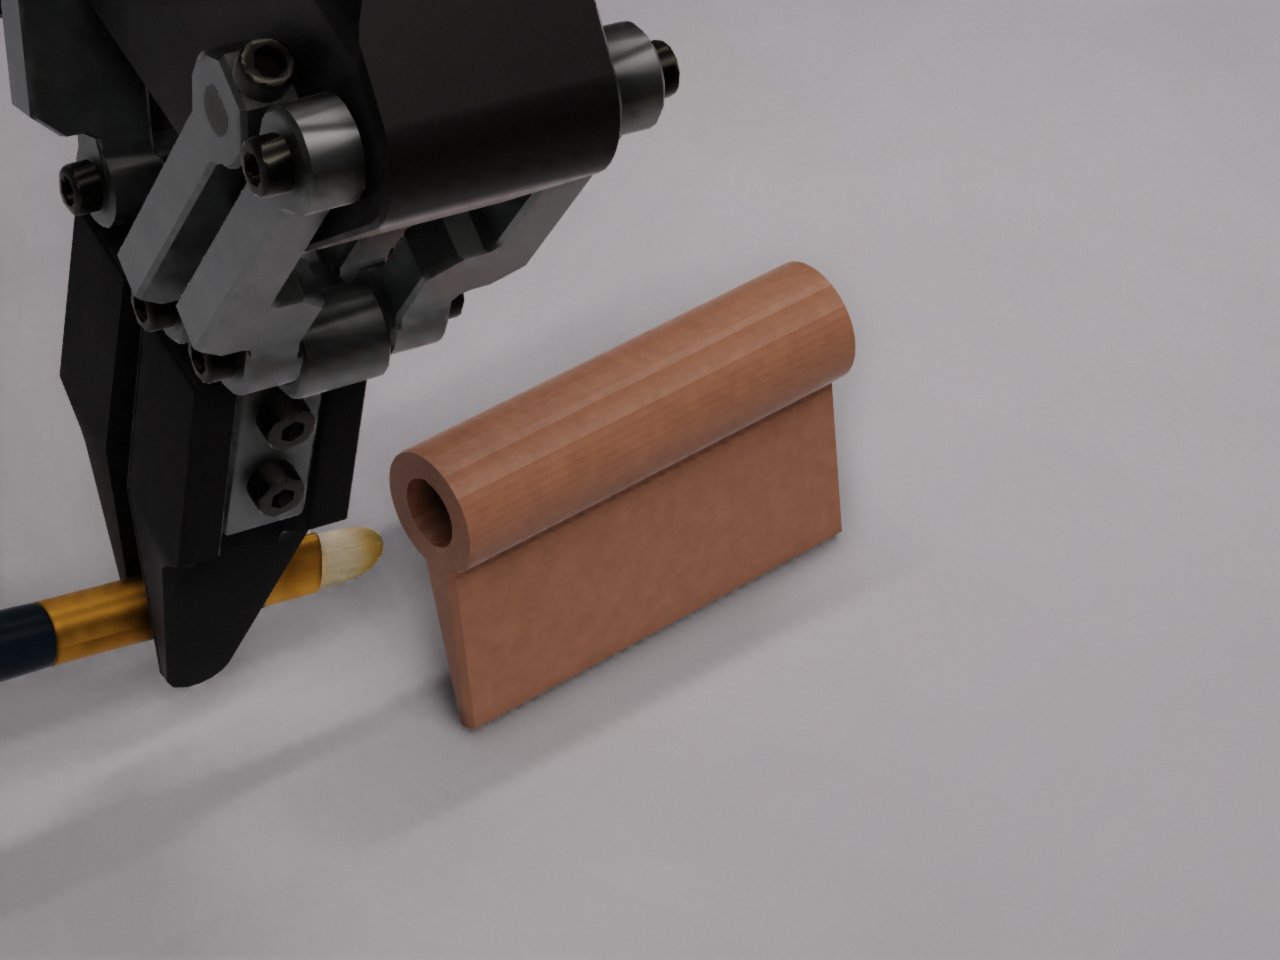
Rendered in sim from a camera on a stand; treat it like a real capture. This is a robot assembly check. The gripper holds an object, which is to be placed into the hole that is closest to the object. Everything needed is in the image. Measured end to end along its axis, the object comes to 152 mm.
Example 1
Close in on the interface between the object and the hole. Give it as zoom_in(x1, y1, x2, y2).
zoom_in(180, 380, 450, 650)
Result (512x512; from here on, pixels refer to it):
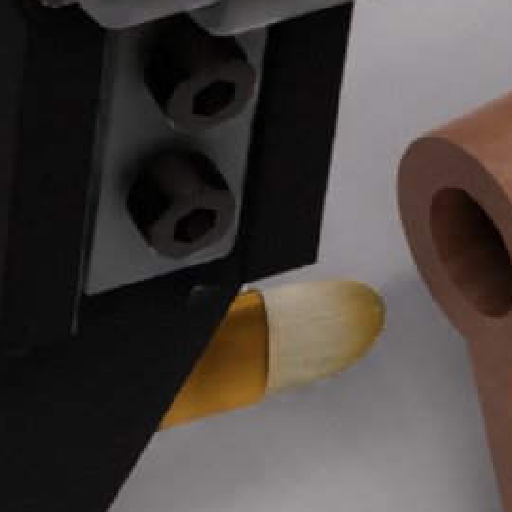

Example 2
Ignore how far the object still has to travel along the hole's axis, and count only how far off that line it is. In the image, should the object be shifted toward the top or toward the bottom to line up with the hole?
Toward the top

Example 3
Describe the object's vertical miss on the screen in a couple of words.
Too far down

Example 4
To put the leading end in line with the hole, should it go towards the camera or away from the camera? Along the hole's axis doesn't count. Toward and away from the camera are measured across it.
Towards

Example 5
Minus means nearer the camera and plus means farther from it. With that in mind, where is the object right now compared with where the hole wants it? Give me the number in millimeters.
+9 mm

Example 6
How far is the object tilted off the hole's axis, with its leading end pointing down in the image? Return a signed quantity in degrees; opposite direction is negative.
11

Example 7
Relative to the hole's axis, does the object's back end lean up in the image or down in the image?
Up

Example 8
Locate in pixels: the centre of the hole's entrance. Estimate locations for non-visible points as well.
[472, 252]

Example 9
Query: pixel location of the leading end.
[387, 311]

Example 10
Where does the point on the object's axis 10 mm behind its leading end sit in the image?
[246, 348]

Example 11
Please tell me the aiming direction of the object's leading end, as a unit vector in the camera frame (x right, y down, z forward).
[0.82, -0.22, 0.53]

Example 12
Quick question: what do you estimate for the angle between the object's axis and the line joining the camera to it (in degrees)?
62

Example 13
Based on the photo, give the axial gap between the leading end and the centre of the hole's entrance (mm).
2

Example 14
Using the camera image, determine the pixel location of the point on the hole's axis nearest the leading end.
[439, 268]

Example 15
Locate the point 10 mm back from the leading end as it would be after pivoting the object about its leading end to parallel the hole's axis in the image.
[255, 378]

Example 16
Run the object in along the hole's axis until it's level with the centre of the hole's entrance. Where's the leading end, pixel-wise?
[420, 294]
